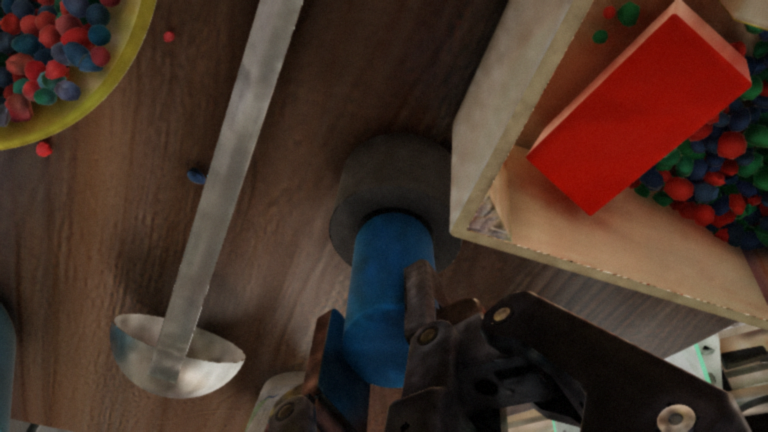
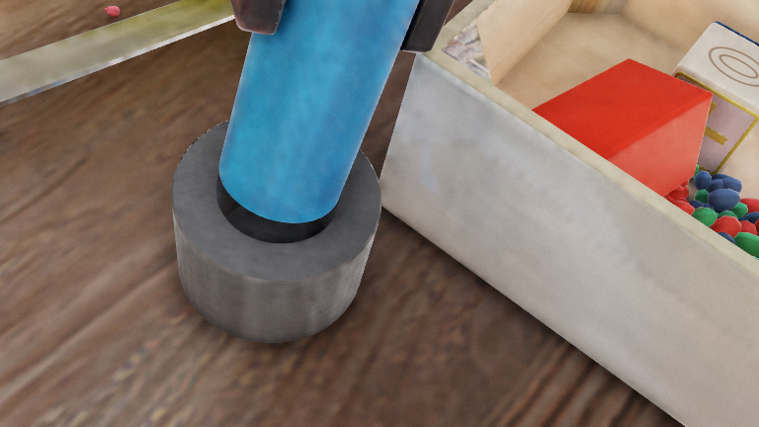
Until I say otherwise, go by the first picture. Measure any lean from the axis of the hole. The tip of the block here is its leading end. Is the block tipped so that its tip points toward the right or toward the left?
Its tip points toward the left.
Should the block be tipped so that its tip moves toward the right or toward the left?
Its tip should move toward the right.
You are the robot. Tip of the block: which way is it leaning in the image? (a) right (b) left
b
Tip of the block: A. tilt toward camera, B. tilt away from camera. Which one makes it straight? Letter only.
A
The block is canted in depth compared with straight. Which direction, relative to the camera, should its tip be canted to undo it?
Toward the camera
